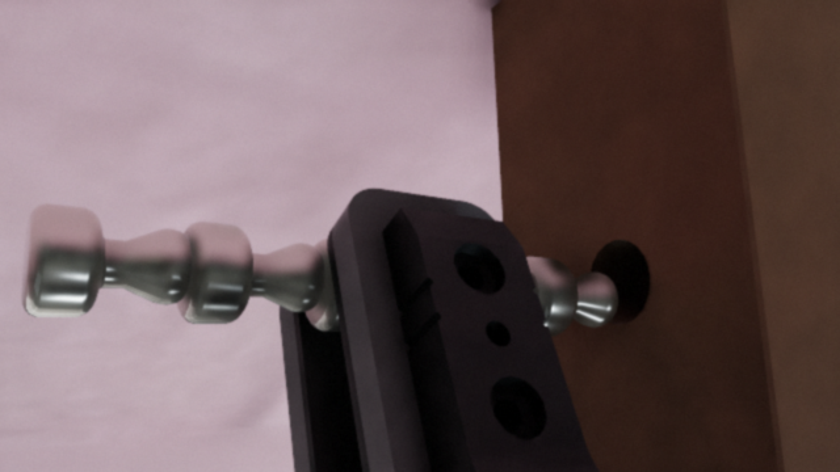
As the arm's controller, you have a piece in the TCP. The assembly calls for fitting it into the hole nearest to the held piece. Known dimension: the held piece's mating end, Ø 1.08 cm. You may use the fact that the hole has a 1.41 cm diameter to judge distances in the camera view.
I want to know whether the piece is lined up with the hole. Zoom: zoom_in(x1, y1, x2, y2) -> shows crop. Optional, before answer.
zoom_in(490, 190, 730, 430)
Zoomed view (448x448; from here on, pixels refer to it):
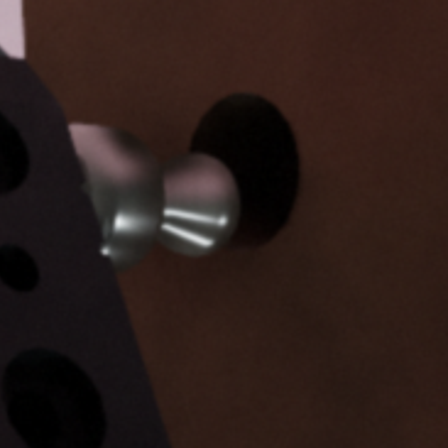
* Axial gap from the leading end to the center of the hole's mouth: 5 mm
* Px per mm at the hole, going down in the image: 11.3
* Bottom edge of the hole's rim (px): (237, 251)
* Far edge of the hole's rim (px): (186, 169)

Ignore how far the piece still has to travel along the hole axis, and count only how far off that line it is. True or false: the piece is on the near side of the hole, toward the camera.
True
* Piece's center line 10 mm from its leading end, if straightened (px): (118, 201)
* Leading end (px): (211, 205)
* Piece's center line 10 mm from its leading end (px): (121, 201)
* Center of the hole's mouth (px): (240, 171)
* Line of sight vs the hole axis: 47°
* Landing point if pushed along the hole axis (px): (254, 206)

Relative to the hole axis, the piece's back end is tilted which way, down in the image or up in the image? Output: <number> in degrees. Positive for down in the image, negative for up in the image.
0
